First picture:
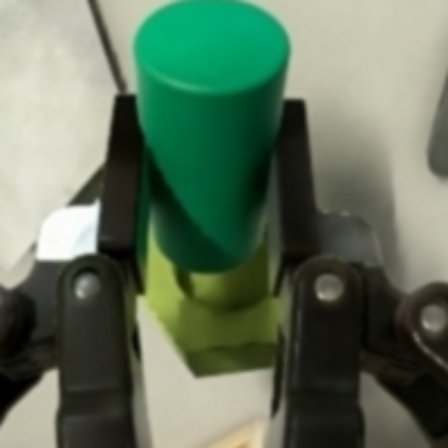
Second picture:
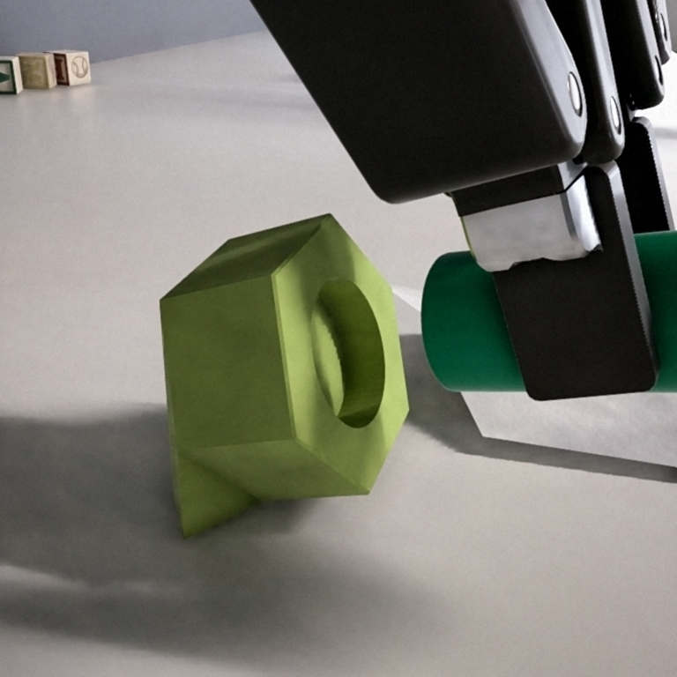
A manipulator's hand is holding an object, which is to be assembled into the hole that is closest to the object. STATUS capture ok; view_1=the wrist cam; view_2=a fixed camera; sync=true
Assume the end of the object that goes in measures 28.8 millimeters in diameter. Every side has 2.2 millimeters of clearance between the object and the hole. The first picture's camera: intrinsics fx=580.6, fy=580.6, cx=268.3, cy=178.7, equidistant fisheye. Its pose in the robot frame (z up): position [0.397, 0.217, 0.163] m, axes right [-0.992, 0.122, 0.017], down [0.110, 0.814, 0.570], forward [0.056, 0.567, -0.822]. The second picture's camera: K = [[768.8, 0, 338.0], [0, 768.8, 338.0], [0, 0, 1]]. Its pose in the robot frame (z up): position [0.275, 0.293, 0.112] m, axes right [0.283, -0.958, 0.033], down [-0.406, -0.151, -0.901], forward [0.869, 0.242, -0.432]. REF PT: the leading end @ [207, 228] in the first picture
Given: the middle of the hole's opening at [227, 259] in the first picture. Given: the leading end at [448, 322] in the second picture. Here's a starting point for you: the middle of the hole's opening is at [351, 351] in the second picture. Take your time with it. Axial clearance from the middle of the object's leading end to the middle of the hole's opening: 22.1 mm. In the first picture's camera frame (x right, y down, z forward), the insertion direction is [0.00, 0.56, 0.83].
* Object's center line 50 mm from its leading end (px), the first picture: [210, 83]
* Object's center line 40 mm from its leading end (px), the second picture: [653, 312]
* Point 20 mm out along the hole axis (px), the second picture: [436, 338]
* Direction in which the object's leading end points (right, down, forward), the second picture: [-0.85, 0.03, 0.53]
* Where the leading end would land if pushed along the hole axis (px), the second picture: [355, 337]
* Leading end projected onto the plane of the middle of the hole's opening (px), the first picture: [214, 264]
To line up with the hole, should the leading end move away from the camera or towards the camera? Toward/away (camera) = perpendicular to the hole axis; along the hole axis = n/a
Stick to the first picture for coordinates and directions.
Away
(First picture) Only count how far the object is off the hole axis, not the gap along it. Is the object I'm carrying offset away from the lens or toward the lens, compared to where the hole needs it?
It's offset toward the lens.
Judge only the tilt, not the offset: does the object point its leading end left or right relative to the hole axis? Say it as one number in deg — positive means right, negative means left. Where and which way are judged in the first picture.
-6
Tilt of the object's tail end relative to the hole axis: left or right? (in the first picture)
Right
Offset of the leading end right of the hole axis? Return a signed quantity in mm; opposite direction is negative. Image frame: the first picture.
-4.1
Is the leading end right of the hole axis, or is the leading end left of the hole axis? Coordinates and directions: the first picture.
Left
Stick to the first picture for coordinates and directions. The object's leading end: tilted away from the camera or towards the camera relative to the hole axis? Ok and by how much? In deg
Towards, 4°
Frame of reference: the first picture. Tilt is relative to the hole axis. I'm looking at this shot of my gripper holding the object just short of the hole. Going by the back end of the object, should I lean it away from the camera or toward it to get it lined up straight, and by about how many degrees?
Toward the camera, 4°
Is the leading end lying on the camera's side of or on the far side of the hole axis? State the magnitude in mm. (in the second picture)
Far side, 3.1 mm
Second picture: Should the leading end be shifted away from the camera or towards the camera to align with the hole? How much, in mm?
Towards, 3.1 mm
